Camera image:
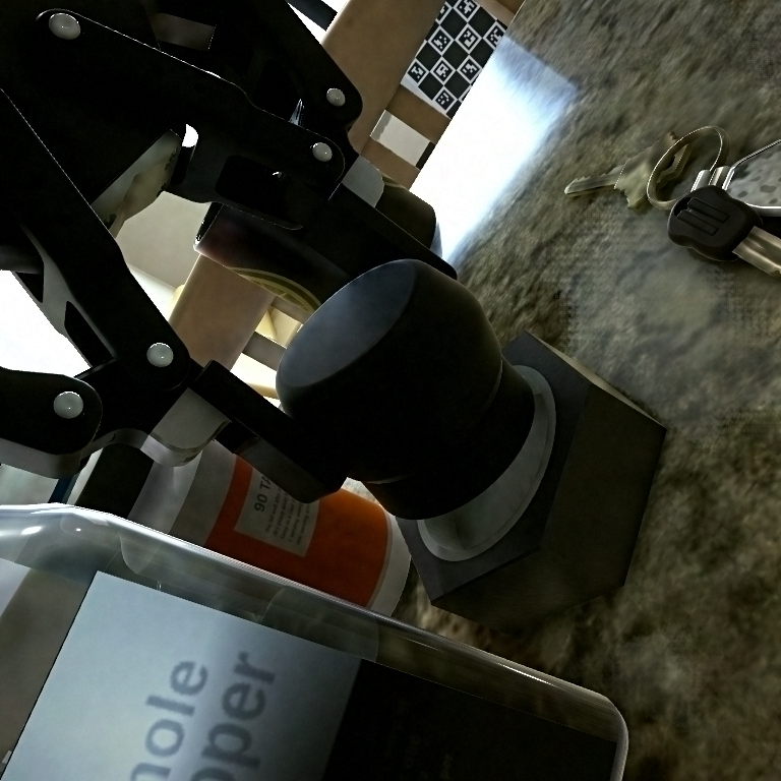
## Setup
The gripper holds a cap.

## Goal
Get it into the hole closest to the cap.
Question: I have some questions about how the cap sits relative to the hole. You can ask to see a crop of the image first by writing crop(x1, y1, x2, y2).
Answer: crop(220, 180, 640, 600)
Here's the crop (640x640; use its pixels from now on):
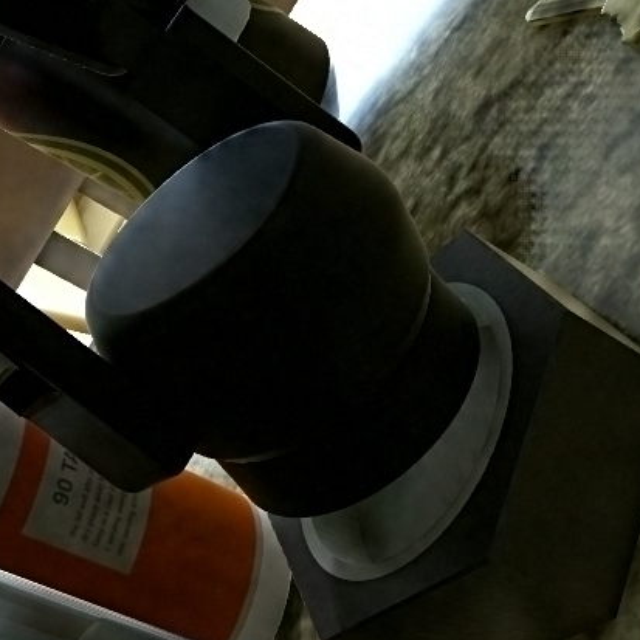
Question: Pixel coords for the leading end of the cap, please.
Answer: (353, 397)
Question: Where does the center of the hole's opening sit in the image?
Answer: (395, 425)
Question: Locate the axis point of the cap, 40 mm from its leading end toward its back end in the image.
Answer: (201, 229)
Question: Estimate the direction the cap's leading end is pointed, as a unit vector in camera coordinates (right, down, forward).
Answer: [0.60, 0.65, 0.46]
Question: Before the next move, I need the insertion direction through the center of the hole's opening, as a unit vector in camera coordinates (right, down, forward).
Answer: [0.81, 0.43, 0.39]
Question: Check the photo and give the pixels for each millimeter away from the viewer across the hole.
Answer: 3.1
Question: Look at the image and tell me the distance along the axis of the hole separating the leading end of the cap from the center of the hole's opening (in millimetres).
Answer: 11.8 mm
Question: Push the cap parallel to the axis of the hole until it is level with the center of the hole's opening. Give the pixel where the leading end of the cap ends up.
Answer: (407, 424)
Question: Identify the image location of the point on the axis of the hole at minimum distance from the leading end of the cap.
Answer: (341, 398)
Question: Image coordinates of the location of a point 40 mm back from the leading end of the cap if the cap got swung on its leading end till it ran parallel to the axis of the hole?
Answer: (145, 290)
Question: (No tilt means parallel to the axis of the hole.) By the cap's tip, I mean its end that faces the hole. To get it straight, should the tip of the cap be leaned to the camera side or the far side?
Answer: Lean it 7° to the camera side.
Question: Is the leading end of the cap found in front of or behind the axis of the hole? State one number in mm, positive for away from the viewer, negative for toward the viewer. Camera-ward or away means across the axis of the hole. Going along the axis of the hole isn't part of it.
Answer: -3.2
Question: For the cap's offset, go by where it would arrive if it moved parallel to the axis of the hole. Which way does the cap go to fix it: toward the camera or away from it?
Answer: Away from the camera, 3.2 mm.
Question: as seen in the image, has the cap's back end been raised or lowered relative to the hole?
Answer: it's been raised.
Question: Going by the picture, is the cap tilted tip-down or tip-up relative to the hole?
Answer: tip-down
